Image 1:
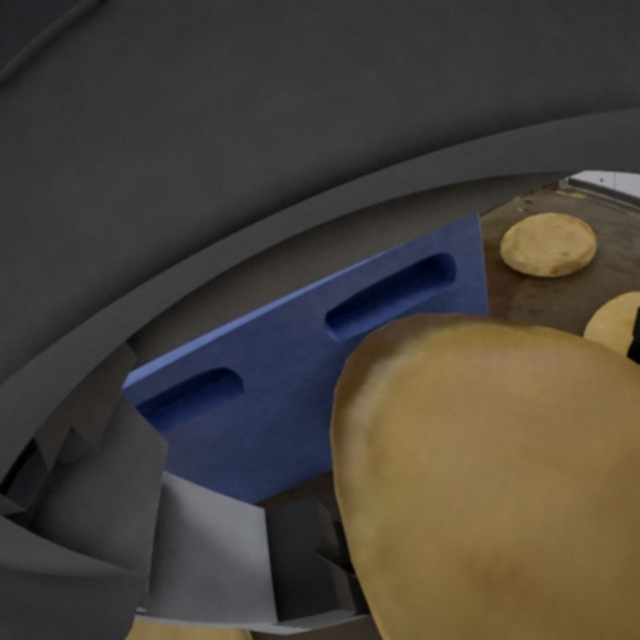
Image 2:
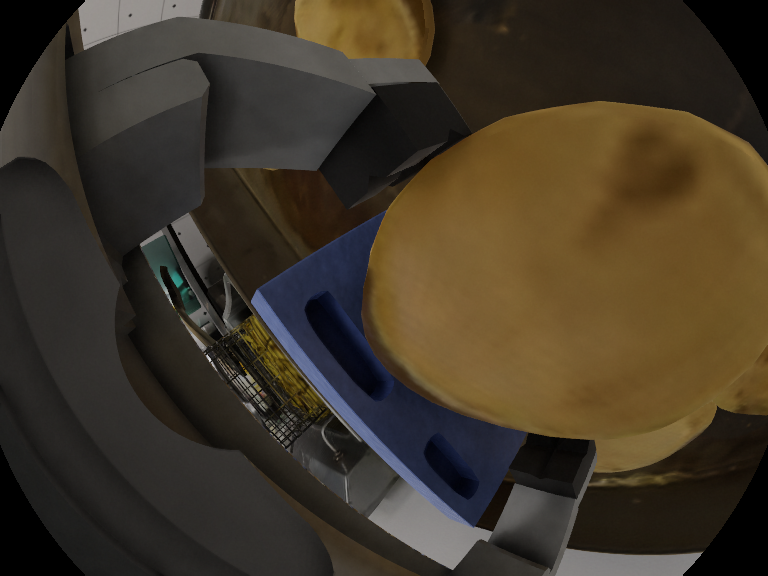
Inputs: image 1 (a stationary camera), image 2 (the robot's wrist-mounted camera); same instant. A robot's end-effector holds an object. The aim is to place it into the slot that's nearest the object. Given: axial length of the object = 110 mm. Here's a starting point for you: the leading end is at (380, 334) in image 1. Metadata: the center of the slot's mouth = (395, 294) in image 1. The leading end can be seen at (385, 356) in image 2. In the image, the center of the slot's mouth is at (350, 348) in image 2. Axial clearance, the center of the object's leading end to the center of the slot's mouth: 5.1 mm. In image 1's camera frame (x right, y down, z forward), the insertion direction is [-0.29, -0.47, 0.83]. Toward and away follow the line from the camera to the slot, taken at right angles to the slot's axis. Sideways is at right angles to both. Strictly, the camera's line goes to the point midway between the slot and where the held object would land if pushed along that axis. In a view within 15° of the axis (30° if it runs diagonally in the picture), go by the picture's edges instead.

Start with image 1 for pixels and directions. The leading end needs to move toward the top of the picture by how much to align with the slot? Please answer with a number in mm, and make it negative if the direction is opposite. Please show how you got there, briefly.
Leading end at (380, 334), slot at (395, 294)
Gap along the axis ≈ 5.1 mm
Pushed straight in, it lands at (373, 325)
Its miss has a component of 37.6 px toward the bottom of the picture
Scale that way ≈ 3.38 px/mm
Offset = 37.6 / 3.38 = 11.1 mm
Answer: 11.1
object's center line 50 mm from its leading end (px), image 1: (505, 454)
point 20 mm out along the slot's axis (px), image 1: (434, 328)
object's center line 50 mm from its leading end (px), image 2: (494, 337)
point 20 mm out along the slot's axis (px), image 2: (380, 342)
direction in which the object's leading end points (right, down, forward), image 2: [-0.46, 0.28, 0.85]
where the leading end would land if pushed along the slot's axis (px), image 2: (377, 357)

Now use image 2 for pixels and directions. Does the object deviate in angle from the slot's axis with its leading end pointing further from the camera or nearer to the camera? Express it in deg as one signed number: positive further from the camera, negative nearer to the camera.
5

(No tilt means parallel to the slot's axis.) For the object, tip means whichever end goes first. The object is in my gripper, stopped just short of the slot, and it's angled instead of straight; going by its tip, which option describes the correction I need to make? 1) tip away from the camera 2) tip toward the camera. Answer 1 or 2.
2
